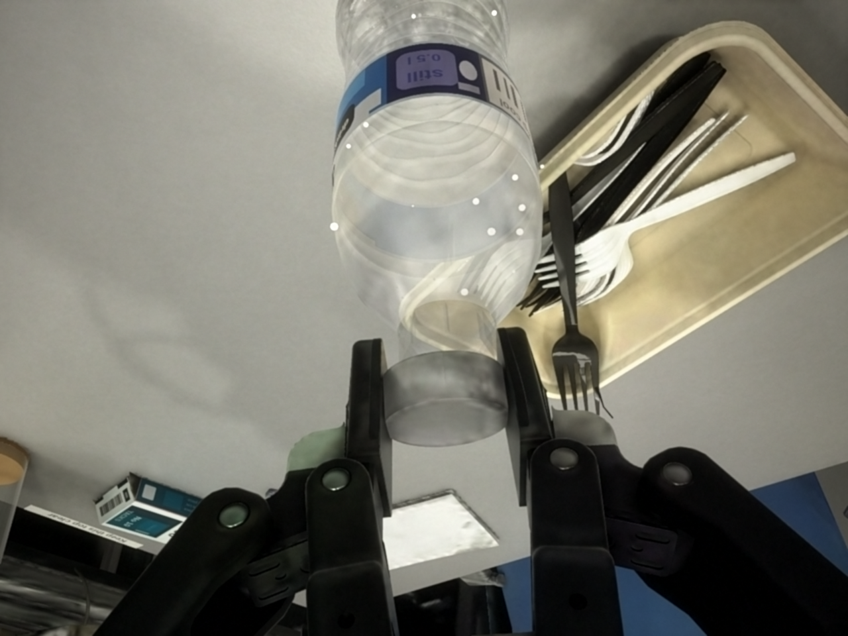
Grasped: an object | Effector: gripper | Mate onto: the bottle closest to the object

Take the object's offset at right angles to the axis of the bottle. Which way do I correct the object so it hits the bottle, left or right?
right
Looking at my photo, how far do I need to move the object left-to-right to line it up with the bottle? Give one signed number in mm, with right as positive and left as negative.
+2 mm
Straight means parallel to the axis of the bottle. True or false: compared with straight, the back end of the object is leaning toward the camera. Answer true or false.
false
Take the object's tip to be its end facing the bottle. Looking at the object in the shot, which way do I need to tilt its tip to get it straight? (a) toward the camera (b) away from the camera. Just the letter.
b
